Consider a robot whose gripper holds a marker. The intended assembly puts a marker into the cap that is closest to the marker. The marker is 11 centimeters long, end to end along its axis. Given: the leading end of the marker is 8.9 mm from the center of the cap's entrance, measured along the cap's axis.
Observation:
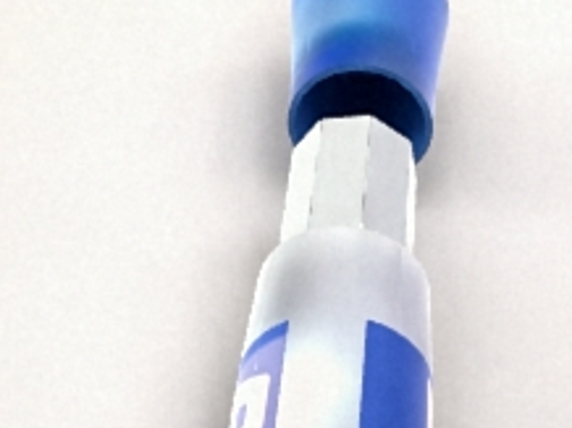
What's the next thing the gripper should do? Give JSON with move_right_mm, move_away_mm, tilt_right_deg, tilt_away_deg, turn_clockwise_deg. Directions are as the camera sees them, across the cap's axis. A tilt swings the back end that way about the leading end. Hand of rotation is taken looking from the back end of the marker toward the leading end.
{"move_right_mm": 0.2, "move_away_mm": 1.6, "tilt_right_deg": 0, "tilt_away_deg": -1, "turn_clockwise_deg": 0}
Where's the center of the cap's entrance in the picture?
(360, 126)
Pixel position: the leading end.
(354, 165)
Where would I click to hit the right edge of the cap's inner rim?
(426, 133)
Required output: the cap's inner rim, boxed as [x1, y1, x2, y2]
[294, 70, 425, 179]
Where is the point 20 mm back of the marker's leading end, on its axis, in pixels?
(342, 299)
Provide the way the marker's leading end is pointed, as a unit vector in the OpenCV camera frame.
[0.03, -0.70, 0.71]
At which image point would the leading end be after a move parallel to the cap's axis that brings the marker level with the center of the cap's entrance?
(359, 114)
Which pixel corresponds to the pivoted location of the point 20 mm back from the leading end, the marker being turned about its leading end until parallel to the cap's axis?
(342, 296)
